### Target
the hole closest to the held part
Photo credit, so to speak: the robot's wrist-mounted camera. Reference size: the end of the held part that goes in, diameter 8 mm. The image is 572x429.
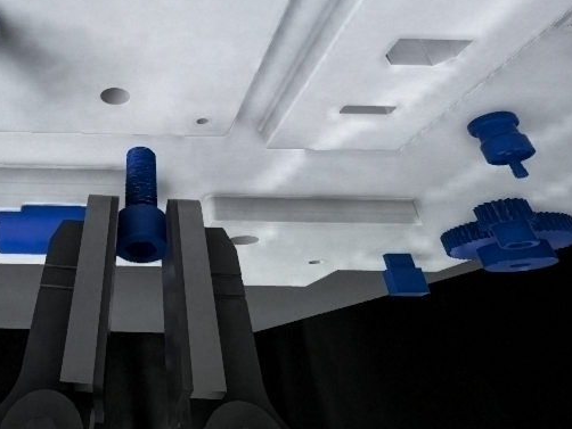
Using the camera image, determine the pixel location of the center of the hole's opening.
(115, 96)
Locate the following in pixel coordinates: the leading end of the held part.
(141, 155)
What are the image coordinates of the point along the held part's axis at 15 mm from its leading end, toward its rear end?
(141, 200)
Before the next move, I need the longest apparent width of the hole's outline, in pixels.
29
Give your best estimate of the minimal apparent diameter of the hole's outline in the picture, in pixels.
17
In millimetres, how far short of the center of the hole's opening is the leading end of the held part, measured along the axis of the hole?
20.0 mm
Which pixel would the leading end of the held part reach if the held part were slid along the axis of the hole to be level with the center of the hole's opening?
(140, 96)
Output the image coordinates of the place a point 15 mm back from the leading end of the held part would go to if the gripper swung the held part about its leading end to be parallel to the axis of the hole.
(142, 208)
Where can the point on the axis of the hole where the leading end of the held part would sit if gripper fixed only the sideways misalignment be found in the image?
(113, 155)
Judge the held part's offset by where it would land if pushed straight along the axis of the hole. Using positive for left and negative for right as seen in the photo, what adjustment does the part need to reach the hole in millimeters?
+7.5 mm
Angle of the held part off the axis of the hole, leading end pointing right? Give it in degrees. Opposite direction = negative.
1
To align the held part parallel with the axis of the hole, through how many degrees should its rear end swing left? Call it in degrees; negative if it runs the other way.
-1
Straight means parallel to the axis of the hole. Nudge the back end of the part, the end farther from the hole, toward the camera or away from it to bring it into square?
Away from it
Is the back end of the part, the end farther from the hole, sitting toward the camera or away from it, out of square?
Toward the camera
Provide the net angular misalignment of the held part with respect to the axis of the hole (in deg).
15
